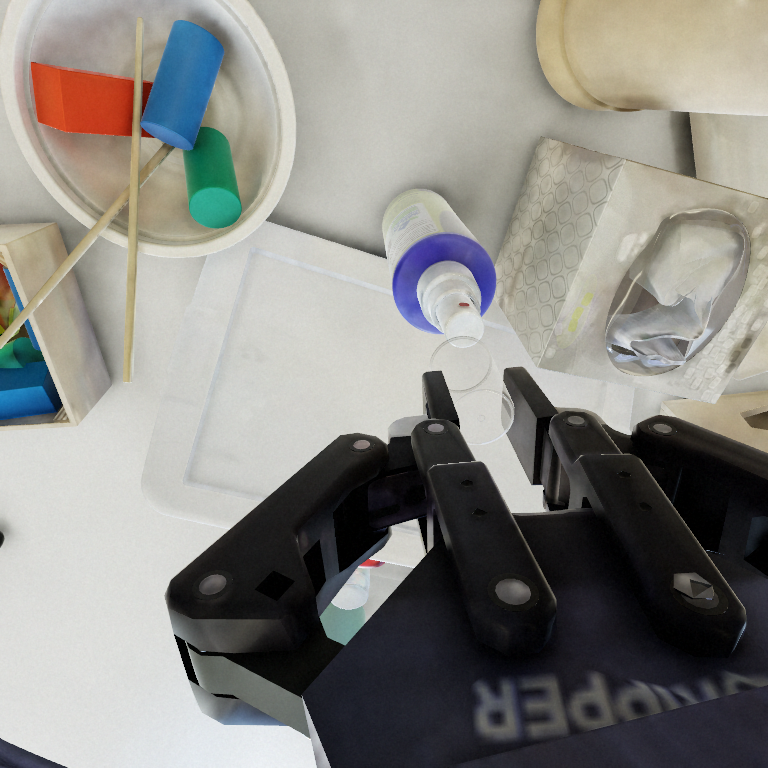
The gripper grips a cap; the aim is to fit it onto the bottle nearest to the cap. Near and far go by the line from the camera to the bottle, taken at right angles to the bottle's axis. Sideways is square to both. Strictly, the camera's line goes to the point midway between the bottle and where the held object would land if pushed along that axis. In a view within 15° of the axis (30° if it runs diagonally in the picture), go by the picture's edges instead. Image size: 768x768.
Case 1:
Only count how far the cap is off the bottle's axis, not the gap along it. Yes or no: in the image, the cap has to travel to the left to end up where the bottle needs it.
No
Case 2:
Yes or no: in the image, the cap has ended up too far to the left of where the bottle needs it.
Yes
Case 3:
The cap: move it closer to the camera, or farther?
Closer
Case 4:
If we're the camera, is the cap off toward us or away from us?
away from us
